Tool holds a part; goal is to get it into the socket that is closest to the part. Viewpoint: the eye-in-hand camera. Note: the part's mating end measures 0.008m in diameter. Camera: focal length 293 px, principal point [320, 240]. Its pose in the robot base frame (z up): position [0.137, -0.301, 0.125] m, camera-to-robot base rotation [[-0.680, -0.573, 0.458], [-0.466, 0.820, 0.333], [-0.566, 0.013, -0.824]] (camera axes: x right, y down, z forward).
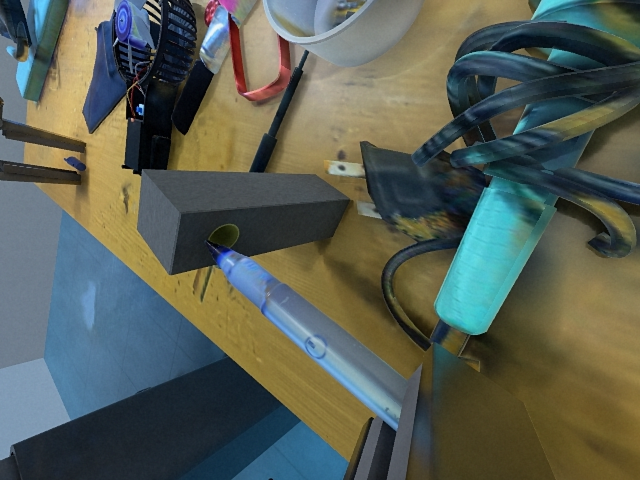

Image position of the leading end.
[205, 240]

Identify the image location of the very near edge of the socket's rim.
[216, 230]

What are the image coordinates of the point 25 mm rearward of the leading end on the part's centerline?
[265, 290]

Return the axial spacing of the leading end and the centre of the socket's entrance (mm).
0.1

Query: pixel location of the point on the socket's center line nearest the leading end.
[224, 238]

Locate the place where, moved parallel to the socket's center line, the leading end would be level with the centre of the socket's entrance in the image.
[204, 240]

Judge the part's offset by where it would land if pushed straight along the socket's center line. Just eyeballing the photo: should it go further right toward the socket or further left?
It should go further right.

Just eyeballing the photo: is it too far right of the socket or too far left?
It's too far left.

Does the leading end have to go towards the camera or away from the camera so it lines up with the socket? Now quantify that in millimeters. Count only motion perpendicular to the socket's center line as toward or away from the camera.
4.7 mm away

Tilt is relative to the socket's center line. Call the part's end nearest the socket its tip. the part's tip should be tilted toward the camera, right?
no

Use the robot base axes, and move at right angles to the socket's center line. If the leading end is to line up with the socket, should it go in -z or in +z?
-z

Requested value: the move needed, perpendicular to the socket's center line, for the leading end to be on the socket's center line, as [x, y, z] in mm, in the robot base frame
[0.0, -0.6, -6.5]

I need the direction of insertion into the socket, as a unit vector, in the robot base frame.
[1.00, 0.00, 0.00]

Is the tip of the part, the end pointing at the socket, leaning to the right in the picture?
No

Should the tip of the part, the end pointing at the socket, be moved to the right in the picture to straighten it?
Yes
